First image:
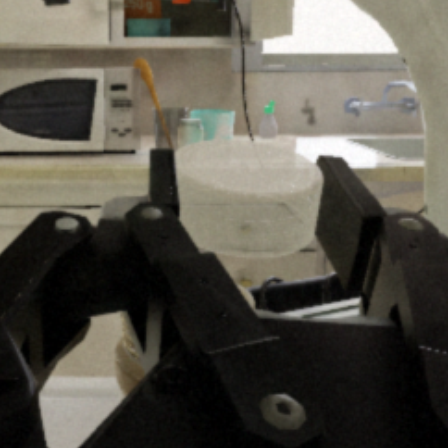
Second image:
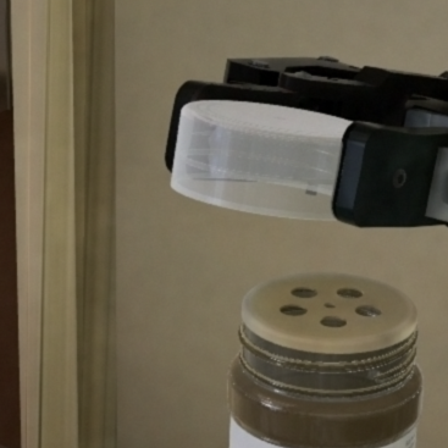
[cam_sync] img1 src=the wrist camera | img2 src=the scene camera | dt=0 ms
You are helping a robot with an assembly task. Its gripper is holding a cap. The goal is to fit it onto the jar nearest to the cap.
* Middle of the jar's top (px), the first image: (187, 296)
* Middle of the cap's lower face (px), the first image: (238, 219)
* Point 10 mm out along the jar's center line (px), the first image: (187, 263)
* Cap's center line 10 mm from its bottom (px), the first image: (241, 189)
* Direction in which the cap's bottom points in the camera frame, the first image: [-0.03, 0.93, 0.36]
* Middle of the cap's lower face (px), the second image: (267, 198)
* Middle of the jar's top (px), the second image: (329, 304)
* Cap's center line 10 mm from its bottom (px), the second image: (274, 154)
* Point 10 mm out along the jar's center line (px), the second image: (331, 263)
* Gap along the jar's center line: 22.3 mm
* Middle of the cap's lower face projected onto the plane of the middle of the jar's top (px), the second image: (264, 289)
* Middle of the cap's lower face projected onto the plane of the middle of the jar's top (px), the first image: (237, 290)

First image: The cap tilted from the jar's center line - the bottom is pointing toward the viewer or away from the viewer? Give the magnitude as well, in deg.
Away, 12.9°

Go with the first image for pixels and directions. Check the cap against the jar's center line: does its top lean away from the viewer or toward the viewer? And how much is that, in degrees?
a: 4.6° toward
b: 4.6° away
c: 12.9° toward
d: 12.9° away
c

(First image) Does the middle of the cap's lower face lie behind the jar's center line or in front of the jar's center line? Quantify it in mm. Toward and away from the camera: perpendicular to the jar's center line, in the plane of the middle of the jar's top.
Behind, 6.2 mm

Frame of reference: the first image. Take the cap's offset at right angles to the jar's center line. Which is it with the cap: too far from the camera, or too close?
Too far from the camera, 6.2 mm.

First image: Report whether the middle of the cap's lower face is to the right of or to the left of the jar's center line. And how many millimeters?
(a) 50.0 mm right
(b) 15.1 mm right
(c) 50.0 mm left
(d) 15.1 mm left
b

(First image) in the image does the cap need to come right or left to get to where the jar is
left
